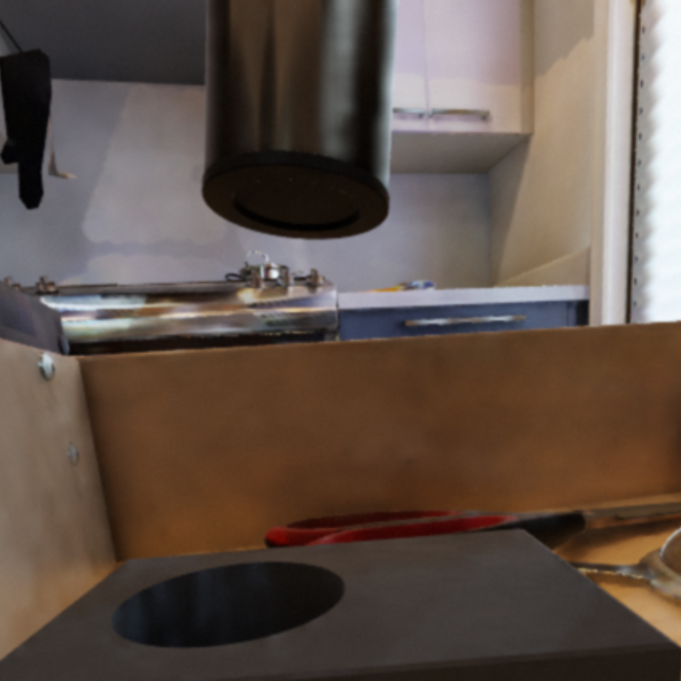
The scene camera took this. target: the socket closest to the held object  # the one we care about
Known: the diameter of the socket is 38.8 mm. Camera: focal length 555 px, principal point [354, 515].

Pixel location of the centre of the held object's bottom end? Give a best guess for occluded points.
[297, 208]

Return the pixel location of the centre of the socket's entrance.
[232, 596]

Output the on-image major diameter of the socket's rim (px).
236

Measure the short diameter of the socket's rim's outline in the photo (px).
78

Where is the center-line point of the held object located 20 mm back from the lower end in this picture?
[300, 86]

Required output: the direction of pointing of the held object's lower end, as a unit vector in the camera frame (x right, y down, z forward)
[-0.05, 0.99, 0.15]

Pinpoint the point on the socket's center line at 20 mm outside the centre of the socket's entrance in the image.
[217, 481]

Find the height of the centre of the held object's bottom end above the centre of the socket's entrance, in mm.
65.7

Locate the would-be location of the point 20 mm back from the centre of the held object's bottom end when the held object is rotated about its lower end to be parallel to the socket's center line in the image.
[285, 82]

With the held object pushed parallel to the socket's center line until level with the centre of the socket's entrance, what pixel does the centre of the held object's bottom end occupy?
[327, 556]

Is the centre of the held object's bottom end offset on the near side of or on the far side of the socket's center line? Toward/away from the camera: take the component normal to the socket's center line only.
far side

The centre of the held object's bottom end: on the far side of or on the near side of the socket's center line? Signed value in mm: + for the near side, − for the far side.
-17.3

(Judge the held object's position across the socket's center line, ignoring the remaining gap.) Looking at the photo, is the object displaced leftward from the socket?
No

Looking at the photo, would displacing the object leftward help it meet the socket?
Yes

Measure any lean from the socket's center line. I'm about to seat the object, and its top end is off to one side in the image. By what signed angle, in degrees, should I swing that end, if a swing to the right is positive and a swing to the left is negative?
-8°

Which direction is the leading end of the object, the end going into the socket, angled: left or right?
left

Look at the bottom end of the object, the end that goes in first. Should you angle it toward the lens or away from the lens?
away

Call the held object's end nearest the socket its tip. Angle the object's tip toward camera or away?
away
